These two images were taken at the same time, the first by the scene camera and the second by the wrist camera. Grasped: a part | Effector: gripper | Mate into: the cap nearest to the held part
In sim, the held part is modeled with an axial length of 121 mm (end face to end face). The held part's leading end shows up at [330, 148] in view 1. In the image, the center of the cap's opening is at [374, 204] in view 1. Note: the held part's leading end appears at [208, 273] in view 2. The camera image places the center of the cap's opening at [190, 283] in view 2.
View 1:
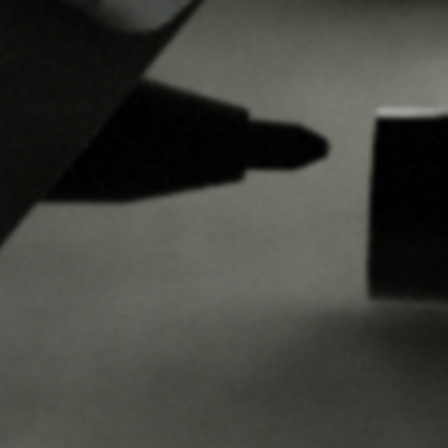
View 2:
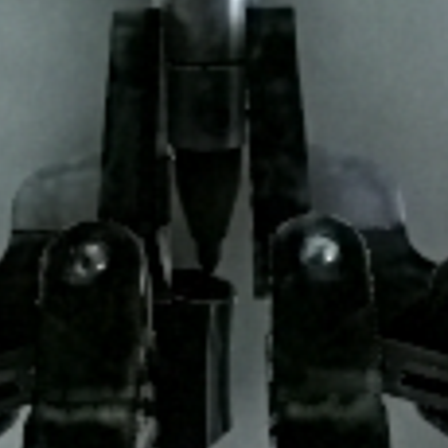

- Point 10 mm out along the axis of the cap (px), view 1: [248, 200]
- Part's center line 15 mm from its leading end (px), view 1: [138, 138]
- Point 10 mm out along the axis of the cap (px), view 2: [201, 227]
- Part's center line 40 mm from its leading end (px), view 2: [206, 29]
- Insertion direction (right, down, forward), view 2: [-0.19, 0.96, 0.21]
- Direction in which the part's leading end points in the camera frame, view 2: [0.01, 0.95, 0.32]
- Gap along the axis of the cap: 3.8 mm
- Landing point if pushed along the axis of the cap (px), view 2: [204, 294]
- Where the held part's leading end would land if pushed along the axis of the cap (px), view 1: [377, 149]

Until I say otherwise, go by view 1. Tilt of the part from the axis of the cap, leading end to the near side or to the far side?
Far side

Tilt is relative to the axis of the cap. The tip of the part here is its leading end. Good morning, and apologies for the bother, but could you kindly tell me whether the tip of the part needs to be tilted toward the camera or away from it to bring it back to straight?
Toward

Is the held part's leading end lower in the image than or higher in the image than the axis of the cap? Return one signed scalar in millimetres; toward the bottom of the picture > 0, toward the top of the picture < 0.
-4.5

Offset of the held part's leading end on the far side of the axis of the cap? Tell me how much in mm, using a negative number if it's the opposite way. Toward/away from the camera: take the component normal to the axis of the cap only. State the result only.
0.6

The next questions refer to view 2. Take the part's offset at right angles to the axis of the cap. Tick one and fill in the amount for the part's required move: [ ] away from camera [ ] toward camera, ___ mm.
Away from camera, 3.6 mm

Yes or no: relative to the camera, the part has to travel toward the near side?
No
